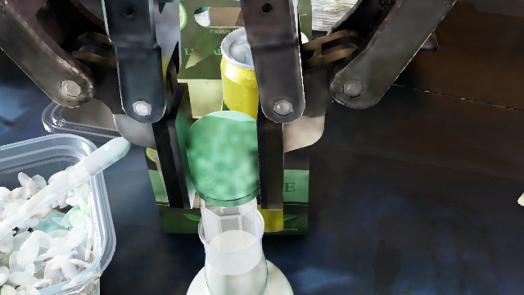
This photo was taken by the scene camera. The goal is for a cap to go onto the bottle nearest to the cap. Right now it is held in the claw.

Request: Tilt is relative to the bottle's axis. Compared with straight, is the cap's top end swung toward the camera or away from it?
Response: The top end is swung toward the camera.
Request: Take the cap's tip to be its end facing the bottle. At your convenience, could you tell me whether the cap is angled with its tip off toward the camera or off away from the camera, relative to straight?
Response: Away
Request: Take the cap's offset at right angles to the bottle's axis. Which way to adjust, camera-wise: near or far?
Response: Near.
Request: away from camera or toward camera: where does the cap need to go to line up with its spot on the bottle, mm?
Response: toward camera, 2.8 mm
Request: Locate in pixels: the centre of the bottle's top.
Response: (228, 197)
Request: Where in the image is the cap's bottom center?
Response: (229, 179)
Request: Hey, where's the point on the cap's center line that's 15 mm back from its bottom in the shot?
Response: (225, 148)
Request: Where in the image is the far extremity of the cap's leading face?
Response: (227, 154)
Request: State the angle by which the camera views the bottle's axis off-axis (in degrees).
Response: 44 deg
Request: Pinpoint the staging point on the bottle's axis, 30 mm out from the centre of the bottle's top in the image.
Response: (221, 130)
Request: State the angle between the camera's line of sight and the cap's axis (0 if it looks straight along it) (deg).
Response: 43 deg
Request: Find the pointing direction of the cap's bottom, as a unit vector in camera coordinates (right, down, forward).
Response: [0.04, 0.72, 0.69]
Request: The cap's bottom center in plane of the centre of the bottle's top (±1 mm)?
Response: No
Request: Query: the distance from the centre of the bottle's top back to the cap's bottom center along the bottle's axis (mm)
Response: 6.1 mm
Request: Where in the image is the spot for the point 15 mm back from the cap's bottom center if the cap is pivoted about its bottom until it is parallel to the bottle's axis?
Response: (226, 146)
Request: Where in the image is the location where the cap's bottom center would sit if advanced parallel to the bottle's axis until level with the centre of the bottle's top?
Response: (231, 191)
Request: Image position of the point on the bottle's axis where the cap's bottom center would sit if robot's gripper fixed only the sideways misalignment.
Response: (227, 185)
